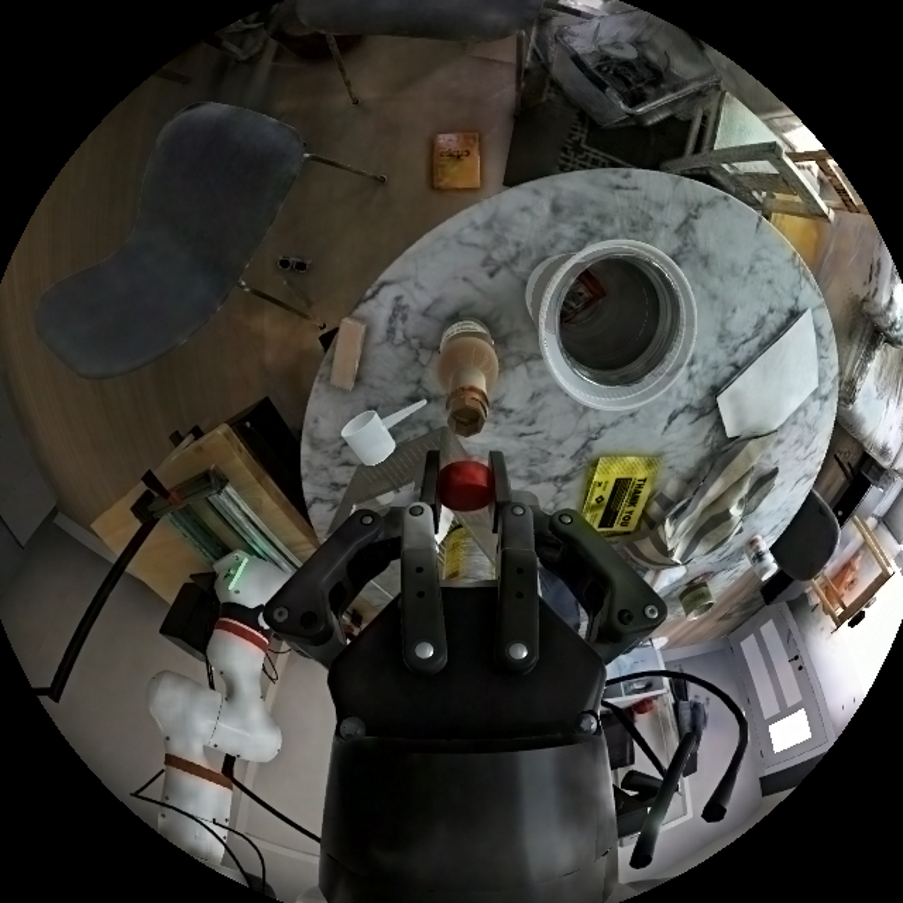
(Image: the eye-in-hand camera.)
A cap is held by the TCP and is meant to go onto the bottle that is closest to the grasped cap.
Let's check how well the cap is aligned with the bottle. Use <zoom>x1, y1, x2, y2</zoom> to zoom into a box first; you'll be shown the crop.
<zoom>410, 380, 560, 530</zoom>
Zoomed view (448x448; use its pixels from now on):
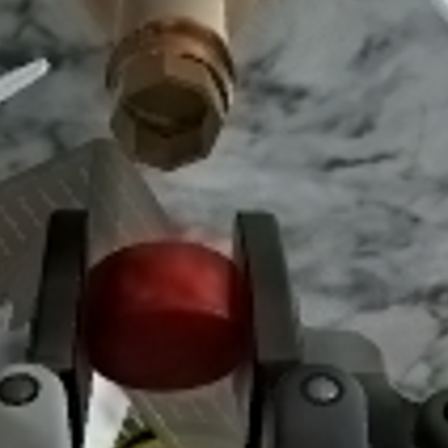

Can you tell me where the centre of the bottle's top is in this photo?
[165, 124]

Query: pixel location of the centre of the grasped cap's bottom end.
[162, 287]

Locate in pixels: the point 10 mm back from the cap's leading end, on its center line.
[161, 339]

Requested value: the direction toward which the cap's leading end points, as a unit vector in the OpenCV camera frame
[0.04, -0.75, 0.66]

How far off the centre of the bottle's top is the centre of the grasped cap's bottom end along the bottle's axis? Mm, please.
36.4 mm

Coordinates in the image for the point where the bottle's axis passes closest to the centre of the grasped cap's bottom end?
[164, 241]

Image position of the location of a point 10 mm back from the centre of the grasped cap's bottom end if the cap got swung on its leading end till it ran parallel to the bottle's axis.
[161, 329]

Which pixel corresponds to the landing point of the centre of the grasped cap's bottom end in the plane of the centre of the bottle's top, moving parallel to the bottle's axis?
[164, 166]

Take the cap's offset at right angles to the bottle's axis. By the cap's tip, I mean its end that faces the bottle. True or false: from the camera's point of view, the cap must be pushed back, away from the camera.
False

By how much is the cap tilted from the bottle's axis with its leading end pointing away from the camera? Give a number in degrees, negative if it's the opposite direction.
-13

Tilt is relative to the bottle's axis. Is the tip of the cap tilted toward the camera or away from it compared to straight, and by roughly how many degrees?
Toward the camera, 13°

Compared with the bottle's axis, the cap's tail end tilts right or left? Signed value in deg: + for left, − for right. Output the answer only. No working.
0
